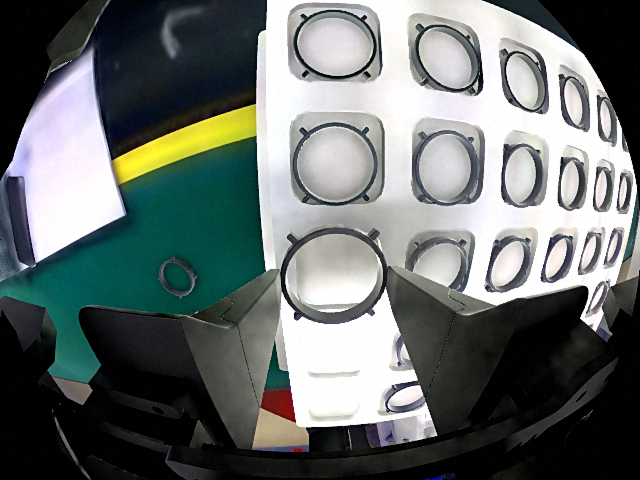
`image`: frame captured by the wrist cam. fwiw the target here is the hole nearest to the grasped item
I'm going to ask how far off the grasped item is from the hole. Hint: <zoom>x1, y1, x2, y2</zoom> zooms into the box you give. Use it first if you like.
<zoom>220, 100, 480, 360</zoom>
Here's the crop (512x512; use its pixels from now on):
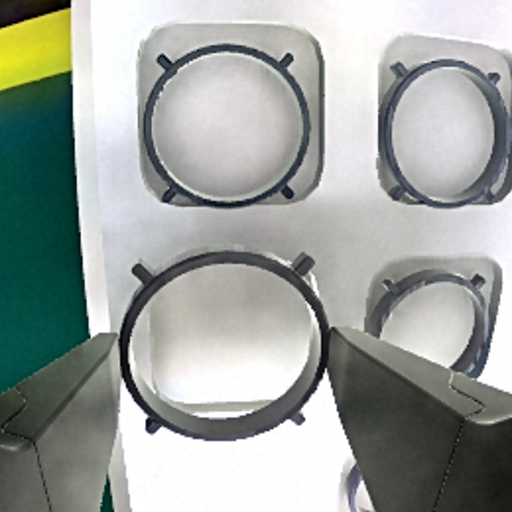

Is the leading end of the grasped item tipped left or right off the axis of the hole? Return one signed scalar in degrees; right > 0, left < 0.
0

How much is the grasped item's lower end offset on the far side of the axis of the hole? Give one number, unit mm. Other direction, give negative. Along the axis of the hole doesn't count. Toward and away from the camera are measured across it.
-20.0

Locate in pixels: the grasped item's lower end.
(223, 341)

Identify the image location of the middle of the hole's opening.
(233, 341)

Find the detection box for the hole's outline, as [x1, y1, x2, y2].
[144, 257, 320, 415]

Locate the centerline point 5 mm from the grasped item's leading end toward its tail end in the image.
(225, 351)

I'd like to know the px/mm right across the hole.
3.2

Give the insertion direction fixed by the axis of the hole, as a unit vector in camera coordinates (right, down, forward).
[-0.04, -0.32, 0.95]

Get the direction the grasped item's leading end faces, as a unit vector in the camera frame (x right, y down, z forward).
[-0.05, -0.31, 0.95]

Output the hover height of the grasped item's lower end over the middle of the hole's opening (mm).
38.6 mm

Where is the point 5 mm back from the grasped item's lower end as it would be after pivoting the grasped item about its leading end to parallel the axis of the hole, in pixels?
(225, 351)

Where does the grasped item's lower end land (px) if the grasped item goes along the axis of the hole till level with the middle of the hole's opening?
(211, 284)
